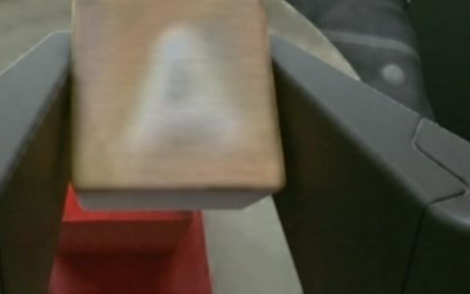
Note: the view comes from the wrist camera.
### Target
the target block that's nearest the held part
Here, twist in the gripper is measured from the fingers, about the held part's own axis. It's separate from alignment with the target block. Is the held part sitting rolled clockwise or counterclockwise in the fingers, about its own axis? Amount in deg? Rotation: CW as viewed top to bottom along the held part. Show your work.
Across its bottom, its midline runs from (80, 127) to (238, 126)
Square in the fingers, that would run from (80, 126) to (238, 128)
So it's rolled about 1° counterclockwise
Answer: counterclockwise, 1°
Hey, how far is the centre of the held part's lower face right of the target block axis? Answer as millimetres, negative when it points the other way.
5.8
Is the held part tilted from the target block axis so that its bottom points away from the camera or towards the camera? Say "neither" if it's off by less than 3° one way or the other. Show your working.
Bottom at (159, 127)
20 mm back along its center line: (168, 99)
If it were straight, that would be at (176, 74)
The difference has a component of 25.2 px towards the camera
At about 5.58 px/mm, that's 25.2 / 5.58 = 4.5 mm
Its top leans asin(4.5 / 20) = 13° that way, so its bottom points away from the camera
Answer: away
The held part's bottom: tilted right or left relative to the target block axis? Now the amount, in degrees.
right, 1°
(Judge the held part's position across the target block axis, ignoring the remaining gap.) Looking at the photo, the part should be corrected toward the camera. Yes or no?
No
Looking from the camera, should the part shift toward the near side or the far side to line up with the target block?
Far side
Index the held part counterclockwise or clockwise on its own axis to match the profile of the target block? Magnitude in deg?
counterclockwise, 1°
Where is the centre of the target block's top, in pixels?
(121, 153)
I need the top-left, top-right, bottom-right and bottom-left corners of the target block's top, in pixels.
(57, 94), (179, 94), (194, 220), (55, 221)
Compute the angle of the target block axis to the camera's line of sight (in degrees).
23°
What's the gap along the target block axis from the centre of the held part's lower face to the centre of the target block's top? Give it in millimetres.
30.8 mm
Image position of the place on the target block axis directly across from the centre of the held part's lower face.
(136, 91)
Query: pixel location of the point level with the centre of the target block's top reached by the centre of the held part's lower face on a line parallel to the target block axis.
(139, 185)
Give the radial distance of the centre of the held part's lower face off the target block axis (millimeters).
8.2 mm
